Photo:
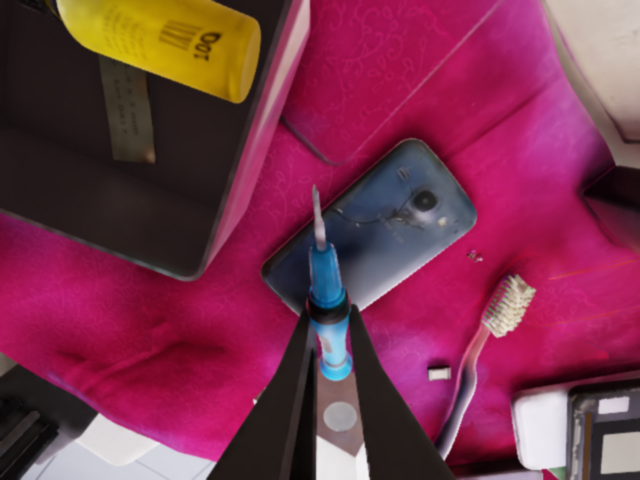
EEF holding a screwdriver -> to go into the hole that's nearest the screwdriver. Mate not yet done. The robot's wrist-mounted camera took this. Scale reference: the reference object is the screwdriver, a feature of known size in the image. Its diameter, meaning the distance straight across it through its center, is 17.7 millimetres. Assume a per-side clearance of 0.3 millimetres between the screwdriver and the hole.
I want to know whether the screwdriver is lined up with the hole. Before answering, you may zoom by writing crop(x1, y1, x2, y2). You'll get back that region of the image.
crop(230, 210, 480, 460)
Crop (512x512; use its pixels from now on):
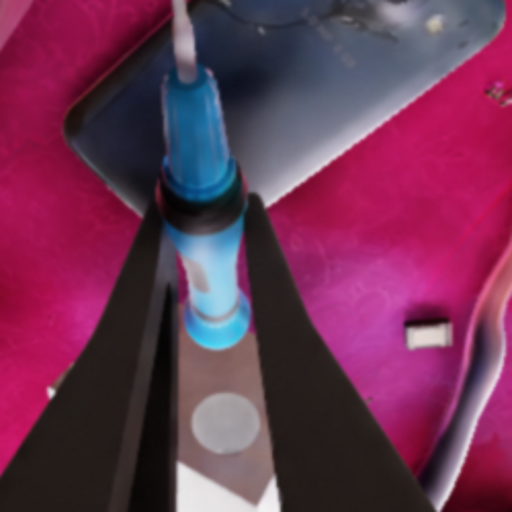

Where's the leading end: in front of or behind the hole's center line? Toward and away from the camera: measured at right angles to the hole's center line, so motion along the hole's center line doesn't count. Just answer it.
behind

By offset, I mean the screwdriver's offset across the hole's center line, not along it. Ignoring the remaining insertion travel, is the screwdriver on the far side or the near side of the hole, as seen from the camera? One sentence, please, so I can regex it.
It is on the far side.

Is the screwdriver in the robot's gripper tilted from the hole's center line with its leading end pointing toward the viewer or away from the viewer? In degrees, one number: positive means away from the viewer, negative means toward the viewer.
27

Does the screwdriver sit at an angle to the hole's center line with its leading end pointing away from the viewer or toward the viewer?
away

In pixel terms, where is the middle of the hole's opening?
[225, 421]

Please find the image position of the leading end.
[216, 314]

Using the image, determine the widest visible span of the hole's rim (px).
68

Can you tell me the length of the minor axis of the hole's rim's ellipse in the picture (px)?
60

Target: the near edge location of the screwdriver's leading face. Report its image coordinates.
[219, 350]

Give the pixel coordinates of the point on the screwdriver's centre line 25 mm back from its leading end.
[212, 275]

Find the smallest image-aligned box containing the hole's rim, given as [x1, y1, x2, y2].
[192, 392, 259, 453]

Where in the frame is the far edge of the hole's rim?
[223, 392]

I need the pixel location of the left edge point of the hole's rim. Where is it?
[191, 424]

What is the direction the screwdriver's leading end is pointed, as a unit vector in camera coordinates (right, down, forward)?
[0.08, 0.66, 0.75]

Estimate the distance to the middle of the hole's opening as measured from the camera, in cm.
19.9 cm

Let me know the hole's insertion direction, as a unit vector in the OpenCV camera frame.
[0.08, 0.93, 0.37]

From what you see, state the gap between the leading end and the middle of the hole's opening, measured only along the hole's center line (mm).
31.7

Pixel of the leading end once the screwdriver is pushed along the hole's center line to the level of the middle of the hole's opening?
[224, 403]
